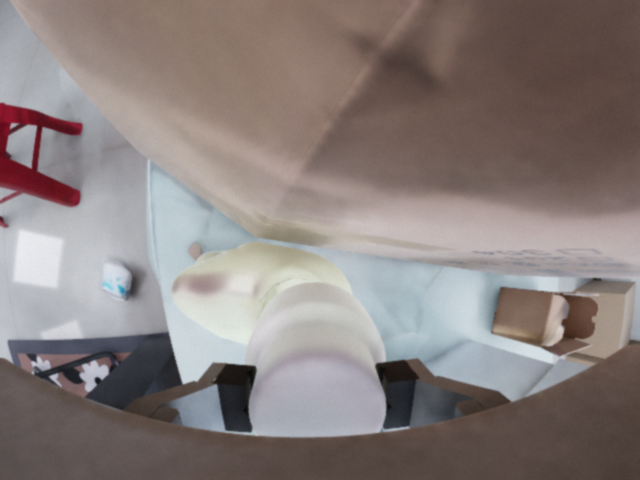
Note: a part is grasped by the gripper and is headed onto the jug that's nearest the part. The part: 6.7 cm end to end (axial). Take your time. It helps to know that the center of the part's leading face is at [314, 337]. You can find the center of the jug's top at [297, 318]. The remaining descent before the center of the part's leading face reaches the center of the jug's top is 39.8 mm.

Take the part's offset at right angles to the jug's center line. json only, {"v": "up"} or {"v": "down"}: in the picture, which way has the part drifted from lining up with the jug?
{"v": "down"}
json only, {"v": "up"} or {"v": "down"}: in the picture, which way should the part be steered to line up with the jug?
{"v": "up"}
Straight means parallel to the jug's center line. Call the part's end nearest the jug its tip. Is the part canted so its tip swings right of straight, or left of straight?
Right
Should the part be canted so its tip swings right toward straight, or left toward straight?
Left
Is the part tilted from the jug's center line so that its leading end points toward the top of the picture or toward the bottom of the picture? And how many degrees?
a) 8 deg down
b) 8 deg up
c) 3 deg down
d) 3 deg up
d
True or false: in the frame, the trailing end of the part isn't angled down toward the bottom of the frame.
False
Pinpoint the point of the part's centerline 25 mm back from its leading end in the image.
[315, 358]
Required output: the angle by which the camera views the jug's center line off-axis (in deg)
17
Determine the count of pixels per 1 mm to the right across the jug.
1.6
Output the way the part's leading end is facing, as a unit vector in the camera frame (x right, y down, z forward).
[-0.03, 0.00, 1.00]
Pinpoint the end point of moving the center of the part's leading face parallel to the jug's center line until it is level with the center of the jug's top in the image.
[298, 319]
